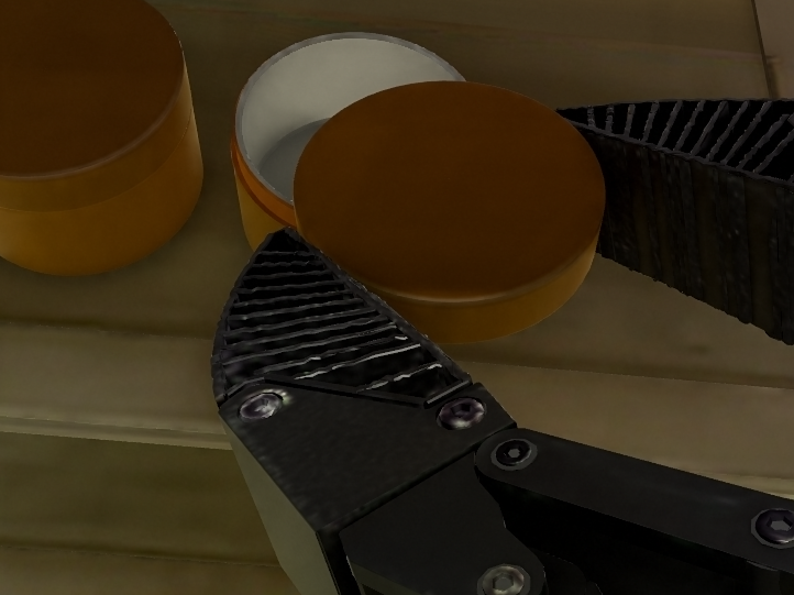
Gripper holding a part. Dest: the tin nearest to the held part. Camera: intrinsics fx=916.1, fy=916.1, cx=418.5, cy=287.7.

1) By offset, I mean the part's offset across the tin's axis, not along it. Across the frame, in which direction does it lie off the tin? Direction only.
right
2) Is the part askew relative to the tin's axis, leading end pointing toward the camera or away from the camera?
Toward
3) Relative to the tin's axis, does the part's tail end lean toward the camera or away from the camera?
Away
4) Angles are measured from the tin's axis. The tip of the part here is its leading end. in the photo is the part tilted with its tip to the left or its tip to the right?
right
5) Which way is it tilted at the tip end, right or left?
right
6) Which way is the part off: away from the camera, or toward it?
toward
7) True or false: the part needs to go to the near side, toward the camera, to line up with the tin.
False
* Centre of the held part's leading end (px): (447, 223)
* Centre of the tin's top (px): (360, 119)
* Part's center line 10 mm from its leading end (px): (448, 182)
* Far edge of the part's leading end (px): (453, 124)
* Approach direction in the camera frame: [-0.07, 0.52, 0.85]
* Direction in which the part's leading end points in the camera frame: [0.00, 0.63, 0.78]
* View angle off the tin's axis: 41.9 degrees
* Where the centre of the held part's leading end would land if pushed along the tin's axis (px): (443, 246)
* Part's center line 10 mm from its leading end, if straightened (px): (453, 188)
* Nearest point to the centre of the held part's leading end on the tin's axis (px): (361, 94)
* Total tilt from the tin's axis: 8.4 degrees
